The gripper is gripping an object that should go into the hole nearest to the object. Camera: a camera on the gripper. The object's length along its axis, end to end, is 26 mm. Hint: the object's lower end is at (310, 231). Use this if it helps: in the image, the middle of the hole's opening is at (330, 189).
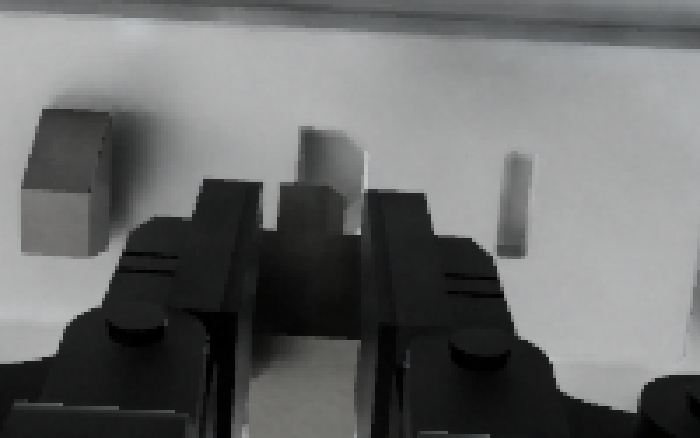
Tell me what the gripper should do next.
Swing the object's rear end 21° closer to the camera, pivoting on its leading end. Shift the object 2.4 mm right and 5.3 mm farther from the camera. Then slide it straight in.
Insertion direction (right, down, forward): [0.07, -0.31, 0.95]
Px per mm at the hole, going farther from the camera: 6.3
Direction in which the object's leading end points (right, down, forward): [0.07, -0.63, 0.78]
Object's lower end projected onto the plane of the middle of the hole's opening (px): (315, 154)
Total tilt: 21°
